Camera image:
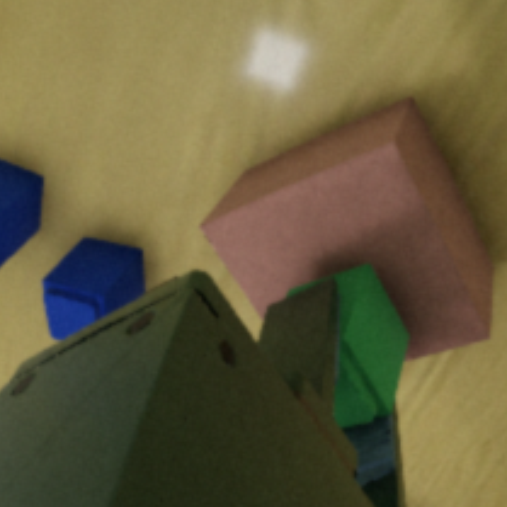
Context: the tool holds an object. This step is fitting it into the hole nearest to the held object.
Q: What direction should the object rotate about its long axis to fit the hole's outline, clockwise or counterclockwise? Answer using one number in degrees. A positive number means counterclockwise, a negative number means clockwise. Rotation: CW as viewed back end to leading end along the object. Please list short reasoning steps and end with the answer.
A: Across its leading end, its midline runs from (310, 323) to (390, 300)
Matched to the hole, that would run from (311, 324) to (390, 300)
So it's rolled about 1° clockwise
Answer: +1

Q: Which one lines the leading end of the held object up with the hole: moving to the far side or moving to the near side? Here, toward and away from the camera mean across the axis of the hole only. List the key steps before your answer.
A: Leading end at (349, 312), hole at (348, 314)
Gap along the axis ≈ 0.8 mm
Pushed straight in, it lands at (350, 311)
Its miss has a component of 3.8 px to the near side
Scale that way ≈ 2.26 px/mm
Offset = 3.8 / 2.26 = 1.7 mm
Answer: far side
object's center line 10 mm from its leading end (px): (343, 330)
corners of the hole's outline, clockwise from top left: (286, 291), (368, 263), (410, 338), (331, 360)
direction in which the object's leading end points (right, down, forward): [0.25, -0.64, 0.72]
